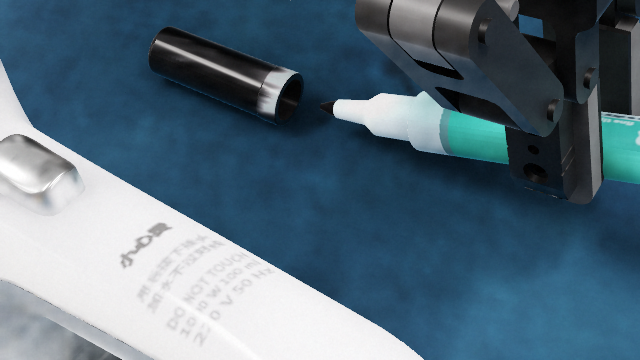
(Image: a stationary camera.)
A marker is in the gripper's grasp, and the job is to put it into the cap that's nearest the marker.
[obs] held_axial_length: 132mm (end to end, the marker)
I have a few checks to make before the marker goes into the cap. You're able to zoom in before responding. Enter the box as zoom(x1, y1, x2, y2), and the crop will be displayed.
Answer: zoom(280, 10, 450, 180)
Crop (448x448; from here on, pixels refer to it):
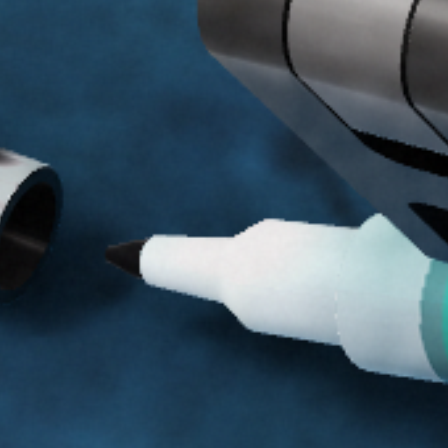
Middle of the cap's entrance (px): (25, 236)
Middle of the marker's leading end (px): (109, 254)
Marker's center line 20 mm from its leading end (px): (264, 275)
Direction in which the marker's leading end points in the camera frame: [-0.80, -0.14, 0.59]
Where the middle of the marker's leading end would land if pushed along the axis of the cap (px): (25, 221)
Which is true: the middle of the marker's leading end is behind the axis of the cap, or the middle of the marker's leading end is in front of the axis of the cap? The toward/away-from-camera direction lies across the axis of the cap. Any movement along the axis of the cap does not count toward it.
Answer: In front
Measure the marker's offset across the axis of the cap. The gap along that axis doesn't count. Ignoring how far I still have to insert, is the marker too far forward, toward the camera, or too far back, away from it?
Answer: It's too far forward.
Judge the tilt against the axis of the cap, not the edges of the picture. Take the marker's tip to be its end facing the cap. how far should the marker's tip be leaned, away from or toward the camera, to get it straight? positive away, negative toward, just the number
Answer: -15°
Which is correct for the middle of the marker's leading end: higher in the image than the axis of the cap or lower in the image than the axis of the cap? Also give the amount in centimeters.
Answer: 0.2 cm higher
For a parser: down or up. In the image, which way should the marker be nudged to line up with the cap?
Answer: down
